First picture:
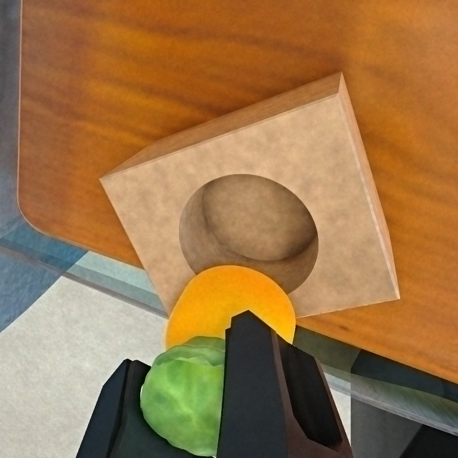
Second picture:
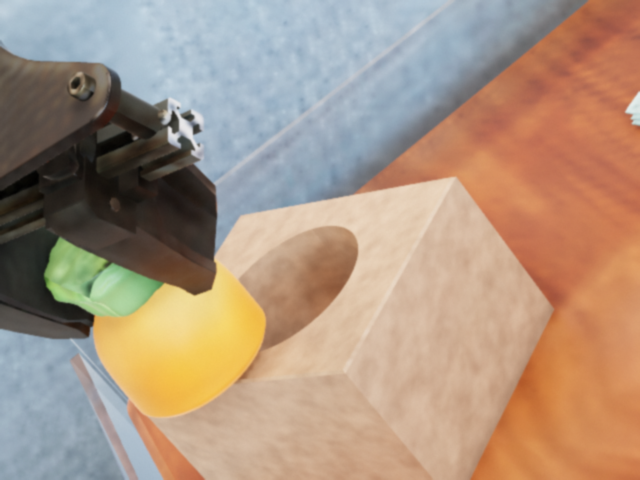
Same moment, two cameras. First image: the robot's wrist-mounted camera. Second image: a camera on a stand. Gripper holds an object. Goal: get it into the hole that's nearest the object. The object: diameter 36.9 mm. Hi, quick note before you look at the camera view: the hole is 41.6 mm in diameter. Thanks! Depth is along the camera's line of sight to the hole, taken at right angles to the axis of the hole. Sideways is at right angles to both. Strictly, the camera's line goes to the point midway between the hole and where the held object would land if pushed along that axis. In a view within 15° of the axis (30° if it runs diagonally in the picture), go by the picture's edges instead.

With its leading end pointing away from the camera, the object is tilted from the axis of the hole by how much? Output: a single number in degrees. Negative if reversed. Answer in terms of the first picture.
+1
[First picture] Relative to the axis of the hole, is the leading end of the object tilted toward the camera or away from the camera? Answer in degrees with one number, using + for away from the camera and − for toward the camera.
+1
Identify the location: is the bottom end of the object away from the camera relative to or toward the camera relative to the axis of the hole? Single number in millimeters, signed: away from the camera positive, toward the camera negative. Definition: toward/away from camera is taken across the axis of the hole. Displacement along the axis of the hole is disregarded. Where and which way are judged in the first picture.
+25.1
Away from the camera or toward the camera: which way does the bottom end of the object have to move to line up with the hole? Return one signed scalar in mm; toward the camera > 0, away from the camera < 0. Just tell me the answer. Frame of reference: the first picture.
+25.1
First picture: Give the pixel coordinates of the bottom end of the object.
(237, 314)
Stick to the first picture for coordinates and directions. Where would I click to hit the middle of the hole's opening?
(246, 241)
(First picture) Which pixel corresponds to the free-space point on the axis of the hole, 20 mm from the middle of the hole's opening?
(230, 276)
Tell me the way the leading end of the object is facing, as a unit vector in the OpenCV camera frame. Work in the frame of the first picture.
[0.23, -0.40, 0.89]
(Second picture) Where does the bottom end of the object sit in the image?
(203, 363)
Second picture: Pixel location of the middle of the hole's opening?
(284, 289)
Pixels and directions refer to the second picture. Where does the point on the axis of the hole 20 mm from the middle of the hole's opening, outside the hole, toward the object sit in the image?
(235, 230)
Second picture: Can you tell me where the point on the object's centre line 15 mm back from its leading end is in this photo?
(166, 318)
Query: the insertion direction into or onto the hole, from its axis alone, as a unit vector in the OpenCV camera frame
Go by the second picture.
[0.56, 0.69, 0.46]
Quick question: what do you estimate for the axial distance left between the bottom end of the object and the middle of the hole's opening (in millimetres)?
0.8 mm
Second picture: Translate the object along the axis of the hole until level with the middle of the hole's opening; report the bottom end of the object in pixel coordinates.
(205, 365)
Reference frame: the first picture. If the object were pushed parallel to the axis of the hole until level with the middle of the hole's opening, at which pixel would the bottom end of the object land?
(238, 312)
